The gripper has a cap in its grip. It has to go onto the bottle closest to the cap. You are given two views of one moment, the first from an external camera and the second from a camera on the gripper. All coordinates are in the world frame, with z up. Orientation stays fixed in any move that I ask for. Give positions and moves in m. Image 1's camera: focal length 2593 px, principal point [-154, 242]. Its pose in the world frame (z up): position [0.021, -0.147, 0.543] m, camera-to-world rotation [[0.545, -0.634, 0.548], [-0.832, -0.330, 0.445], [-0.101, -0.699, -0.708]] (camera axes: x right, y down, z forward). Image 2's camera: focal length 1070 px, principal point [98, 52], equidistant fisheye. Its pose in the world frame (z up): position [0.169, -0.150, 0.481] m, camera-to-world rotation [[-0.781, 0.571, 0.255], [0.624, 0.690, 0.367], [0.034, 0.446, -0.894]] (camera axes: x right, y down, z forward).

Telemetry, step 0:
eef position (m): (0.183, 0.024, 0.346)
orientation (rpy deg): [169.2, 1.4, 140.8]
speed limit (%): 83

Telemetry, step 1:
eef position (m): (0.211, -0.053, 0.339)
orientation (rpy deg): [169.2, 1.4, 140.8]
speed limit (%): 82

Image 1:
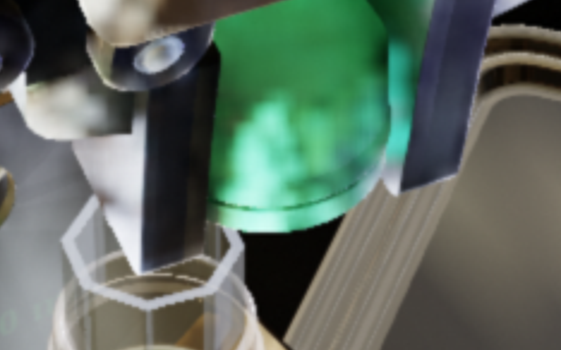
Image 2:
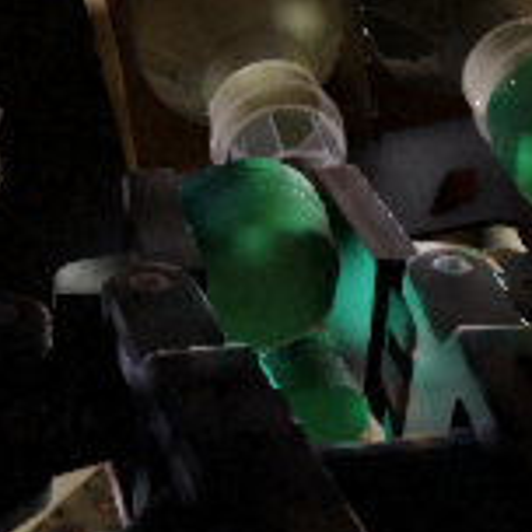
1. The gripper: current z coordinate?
0.339
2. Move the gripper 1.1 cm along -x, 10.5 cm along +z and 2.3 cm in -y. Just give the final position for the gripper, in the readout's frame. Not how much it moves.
(0.200, -0.076, 0.444)
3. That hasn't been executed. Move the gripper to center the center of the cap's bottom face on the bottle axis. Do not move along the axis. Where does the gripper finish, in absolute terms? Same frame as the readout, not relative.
(0.205, -0.042, 0.339)
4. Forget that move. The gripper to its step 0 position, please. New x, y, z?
(0.183, 0.024, 0.346)
